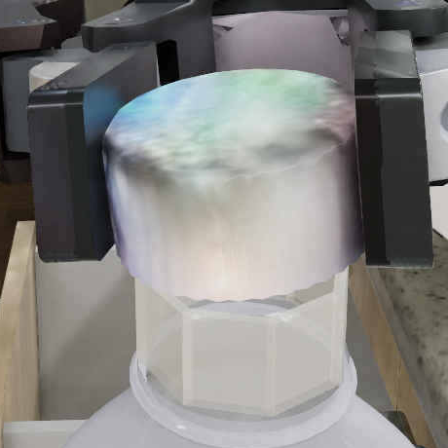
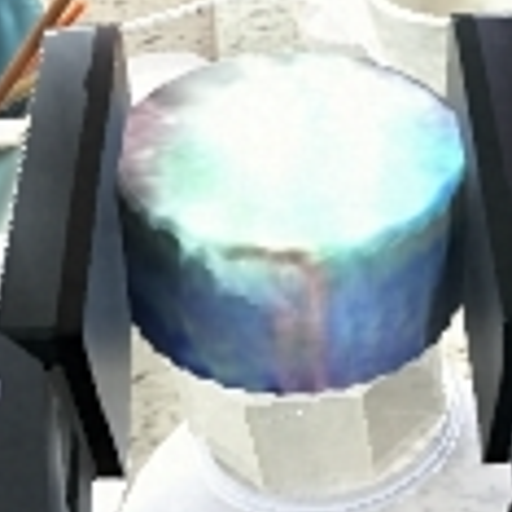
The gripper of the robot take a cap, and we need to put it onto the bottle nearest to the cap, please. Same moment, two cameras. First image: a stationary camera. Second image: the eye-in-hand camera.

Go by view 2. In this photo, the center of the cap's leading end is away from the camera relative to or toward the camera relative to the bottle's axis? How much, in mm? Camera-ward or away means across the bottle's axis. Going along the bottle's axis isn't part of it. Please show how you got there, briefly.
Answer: View 2: leading end at (293, 274), bottle at (301, 304)
View 1: leading end at (245, 228), bottle at (243, 261)
Let g be the gap along the axis, d the offset away from view 2's camera, and s the offset to the right in view 2
s ≈ -0.3 mm
In view 2 it looks 3.1 mm out along the axis: 0.74 g + 0.67 d = 3.1
In view 1 it looks 4.1 mm out along the axis: 0.86 g - 0.51 d + 0.01 s = 4.1
Solving: g = 4.5 mm, d = -0.4 mm
So: toward, 0.4 mm
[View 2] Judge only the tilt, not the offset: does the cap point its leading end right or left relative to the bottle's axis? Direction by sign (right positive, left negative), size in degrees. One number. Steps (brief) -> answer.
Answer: Leading end at (293, 274)
10 mm back along its center line: (290, 192)
If it were straight, that would be at (278, 194)
The difference has a component of 12.8 px right
At about 10.78 px/mm, that's 12.8 / 10.78 = 1.2 mm
Its top leans asin(1.2 / 10) = 7° that way, so its leading end points left
So: -7
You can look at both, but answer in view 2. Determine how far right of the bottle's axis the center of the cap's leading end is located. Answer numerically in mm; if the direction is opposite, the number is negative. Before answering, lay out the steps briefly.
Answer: Leading end at (293, 274), bottle at (301, 304)
Gap along the axis ≈ 4.5 mm
Pushed straight on, it lands at (299, 307)
Its miss has a component of 2.9 px left
Scale that way ≈ 10.06 px/mm
Offset = 2.9 / 10.06 = 0.3 mm
So: -0.3
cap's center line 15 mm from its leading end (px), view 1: (232, 121)
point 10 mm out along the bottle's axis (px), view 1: (243, 191)
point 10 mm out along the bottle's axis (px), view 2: (287, 228)
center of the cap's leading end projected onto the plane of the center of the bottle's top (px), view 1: (245, 260)
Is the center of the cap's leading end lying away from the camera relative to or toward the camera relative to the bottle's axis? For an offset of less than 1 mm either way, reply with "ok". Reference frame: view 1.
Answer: ok
